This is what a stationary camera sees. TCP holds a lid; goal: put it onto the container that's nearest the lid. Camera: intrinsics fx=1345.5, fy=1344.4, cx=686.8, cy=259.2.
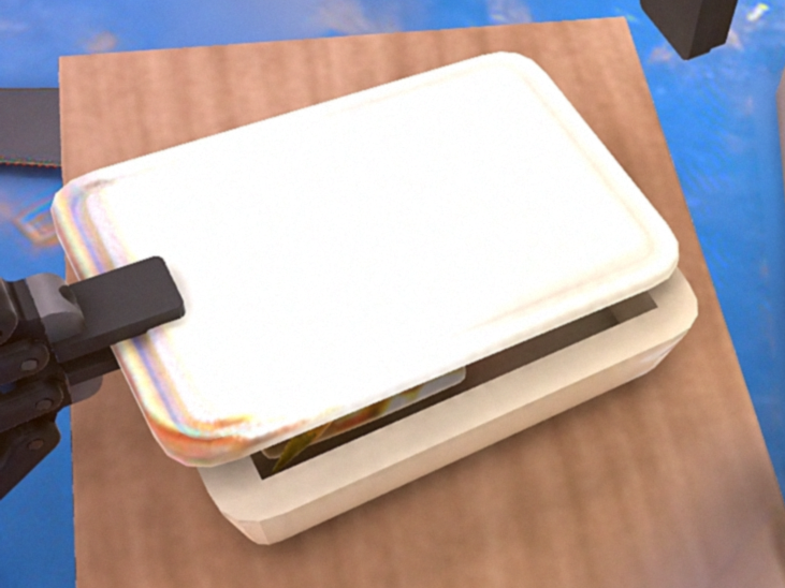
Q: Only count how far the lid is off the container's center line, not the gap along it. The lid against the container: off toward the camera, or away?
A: away
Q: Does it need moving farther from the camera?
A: No.
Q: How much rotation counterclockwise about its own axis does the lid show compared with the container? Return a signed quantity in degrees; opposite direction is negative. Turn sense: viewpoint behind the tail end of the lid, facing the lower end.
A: 0.5
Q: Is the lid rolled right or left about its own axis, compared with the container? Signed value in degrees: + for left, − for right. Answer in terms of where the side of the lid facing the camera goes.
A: -0.5
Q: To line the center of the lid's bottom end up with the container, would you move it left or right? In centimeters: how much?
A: right, 1.2 cm
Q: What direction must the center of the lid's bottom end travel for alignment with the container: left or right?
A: right
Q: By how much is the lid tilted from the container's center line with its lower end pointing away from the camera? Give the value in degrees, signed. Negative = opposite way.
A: -6.0
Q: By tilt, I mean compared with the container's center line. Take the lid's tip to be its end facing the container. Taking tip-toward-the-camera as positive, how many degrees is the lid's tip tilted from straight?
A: 6.0 degrees
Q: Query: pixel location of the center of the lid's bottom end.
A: (376, 235)
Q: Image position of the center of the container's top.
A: (413, 283)
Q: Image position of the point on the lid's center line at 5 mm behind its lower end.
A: (376, 225)
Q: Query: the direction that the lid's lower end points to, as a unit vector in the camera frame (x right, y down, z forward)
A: [-0.16, 0.64, 0.75]
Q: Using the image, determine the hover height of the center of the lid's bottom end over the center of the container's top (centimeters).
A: 0.9 cm
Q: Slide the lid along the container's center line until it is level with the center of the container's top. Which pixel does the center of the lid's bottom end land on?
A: (376, 250)
